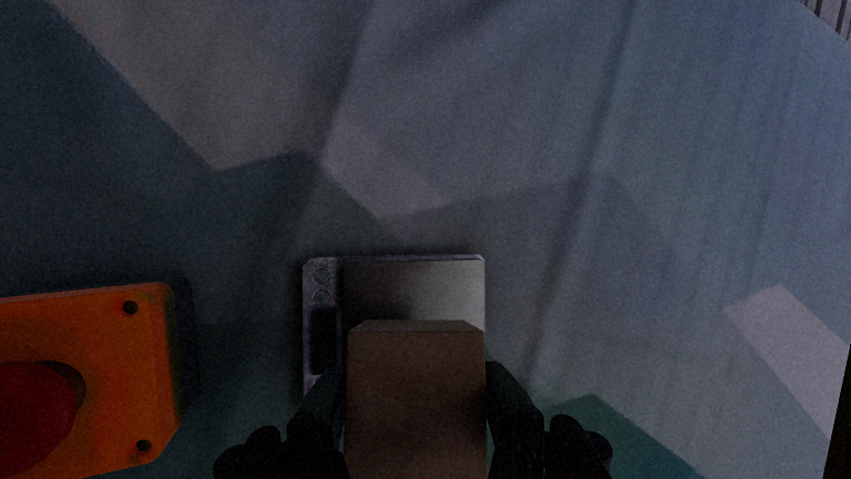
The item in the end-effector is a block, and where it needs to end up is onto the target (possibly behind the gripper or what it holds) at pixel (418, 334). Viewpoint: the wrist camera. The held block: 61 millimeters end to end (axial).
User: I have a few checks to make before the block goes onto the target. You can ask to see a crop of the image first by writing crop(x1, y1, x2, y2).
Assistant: crop(180, 149, 510, 479)
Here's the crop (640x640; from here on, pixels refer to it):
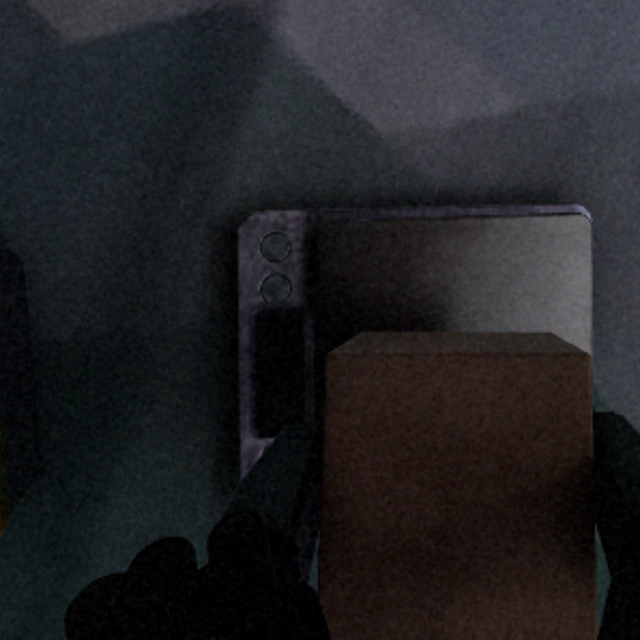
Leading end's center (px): (456, 433)
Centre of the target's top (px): (463, 360)
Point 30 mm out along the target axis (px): (491, 386)
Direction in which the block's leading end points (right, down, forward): [-0.04, 0.14, 0.99]
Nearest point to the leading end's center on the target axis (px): (491, 386)
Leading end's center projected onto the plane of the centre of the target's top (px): (431, 400)
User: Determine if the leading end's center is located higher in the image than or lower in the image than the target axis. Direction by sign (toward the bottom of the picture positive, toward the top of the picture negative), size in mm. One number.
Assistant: 13.0
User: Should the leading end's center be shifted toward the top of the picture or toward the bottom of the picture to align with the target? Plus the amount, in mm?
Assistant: Up, 13.0 mm
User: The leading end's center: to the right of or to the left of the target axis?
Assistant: Left
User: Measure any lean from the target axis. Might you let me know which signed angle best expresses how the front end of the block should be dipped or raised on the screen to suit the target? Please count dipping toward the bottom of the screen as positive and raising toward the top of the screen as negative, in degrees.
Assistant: -9°
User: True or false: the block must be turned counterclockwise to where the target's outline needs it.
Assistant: True
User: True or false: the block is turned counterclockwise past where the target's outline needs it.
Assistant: False
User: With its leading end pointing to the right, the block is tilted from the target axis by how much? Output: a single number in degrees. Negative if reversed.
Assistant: 15
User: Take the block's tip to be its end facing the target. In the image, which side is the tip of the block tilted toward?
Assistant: Right
